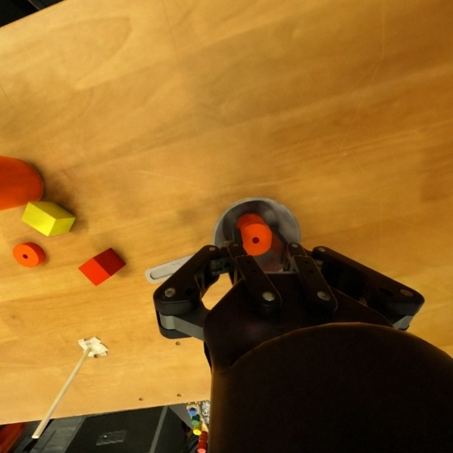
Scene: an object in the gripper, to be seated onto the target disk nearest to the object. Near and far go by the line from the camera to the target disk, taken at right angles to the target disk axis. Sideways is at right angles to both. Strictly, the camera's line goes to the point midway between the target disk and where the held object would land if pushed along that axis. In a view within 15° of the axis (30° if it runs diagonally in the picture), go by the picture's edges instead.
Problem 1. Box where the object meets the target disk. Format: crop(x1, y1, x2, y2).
crop(200, 190, 300, 290)
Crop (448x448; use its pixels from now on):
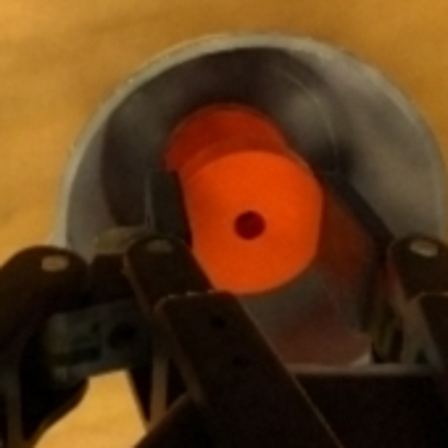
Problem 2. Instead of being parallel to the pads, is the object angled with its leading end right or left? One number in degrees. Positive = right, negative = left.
0
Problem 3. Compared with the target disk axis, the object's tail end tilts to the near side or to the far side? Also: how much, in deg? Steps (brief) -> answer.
Leading end at (241, 207)
10 mm back along its center line: (249, 225)
If it were straight, that would be at (247, 221)
The difference has a component of 4.7 px to the far side
At about 4.07 px/mm, that's 4.7 / 4.07 = 1.2 mm
Its tail end leans asin(1.2 / 10) = 7° that way, so its leading end points to the near side
Answer: Far side, 7 deg
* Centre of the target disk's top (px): (228, 173)
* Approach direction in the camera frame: [0.04, -0.28, 0.96]
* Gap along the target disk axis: 28.7 mm
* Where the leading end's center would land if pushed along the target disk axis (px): (228, 172)
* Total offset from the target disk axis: 0.2 mm
